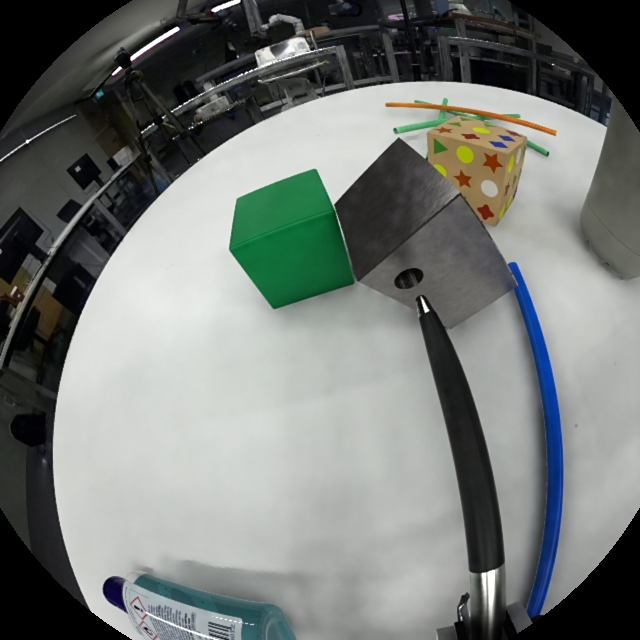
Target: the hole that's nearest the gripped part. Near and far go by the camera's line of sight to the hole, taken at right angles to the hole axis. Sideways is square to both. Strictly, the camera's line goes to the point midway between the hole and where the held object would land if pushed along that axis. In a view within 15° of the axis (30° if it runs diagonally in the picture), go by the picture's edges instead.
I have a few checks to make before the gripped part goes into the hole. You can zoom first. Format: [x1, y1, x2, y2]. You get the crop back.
[330, 220, 510, 400]
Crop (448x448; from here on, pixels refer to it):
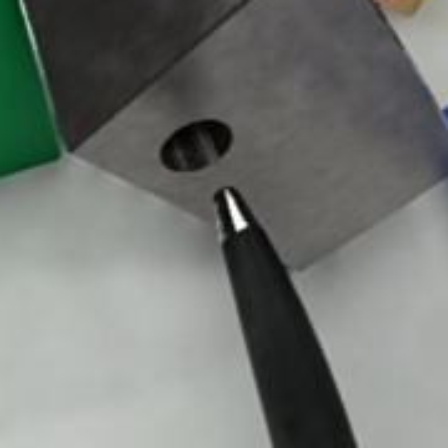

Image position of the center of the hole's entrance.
(196, 147)

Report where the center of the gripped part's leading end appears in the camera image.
(224, 192)

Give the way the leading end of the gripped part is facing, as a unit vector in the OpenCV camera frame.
[-0.11, -0.82, 0.56]

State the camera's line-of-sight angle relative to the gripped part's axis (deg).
57 degrees

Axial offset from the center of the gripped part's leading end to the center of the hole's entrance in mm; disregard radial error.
6.8 mm

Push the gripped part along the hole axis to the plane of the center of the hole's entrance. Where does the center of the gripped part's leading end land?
(206, 150)

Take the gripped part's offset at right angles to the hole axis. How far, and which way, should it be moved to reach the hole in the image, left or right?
0.9 mm left

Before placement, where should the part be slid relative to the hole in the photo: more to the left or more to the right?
It should be slid more to the left.

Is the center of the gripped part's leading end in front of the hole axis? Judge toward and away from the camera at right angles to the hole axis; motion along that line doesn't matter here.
No

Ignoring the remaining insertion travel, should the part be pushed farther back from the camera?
No.

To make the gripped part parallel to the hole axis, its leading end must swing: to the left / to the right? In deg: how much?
0 degrees

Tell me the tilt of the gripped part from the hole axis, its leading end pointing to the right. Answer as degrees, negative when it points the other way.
0

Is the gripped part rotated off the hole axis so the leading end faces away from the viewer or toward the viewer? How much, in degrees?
Away, 1 degree
